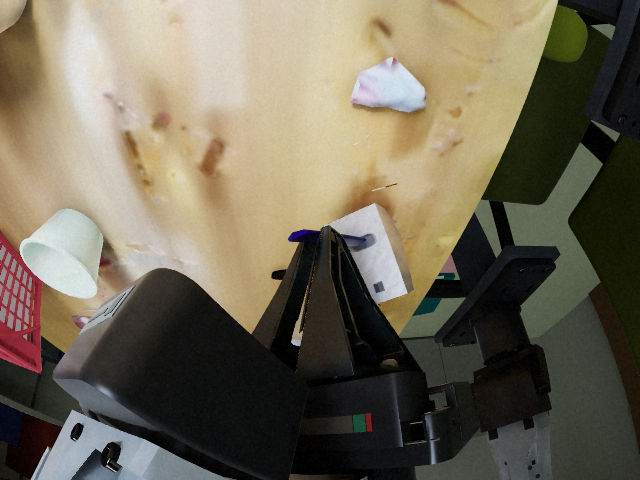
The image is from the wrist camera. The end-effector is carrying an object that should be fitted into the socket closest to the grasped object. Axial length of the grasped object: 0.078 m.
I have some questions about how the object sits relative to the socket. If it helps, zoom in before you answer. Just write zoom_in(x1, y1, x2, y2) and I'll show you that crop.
zoom_in(310, 200, 410, 300)
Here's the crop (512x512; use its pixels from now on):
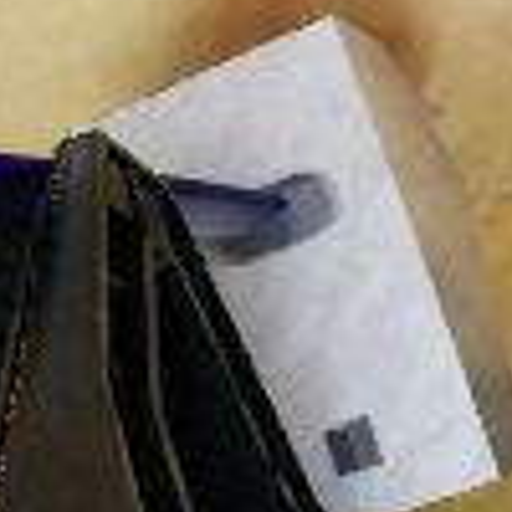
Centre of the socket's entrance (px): [272, 216]
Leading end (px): [261, 216]
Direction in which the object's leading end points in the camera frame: [0.49, 0.05, 0.87]
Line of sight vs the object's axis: 22 degrees
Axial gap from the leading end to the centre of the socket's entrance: 0.0026 m
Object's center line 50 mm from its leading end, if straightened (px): [104, 188]
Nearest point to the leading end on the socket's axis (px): [266, 215]
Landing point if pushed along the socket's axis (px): [267, 217]

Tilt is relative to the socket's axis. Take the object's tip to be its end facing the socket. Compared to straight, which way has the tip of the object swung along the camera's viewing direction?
Toward the camera

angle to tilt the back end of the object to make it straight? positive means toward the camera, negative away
+3°

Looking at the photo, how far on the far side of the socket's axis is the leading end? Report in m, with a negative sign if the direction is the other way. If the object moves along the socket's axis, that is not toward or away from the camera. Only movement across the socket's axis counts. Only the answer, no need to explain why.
+0.0007

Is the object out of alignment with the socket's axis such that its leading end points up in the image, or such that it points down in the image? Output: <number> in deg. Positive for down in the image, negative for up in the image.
-1
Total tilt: 4 degrees
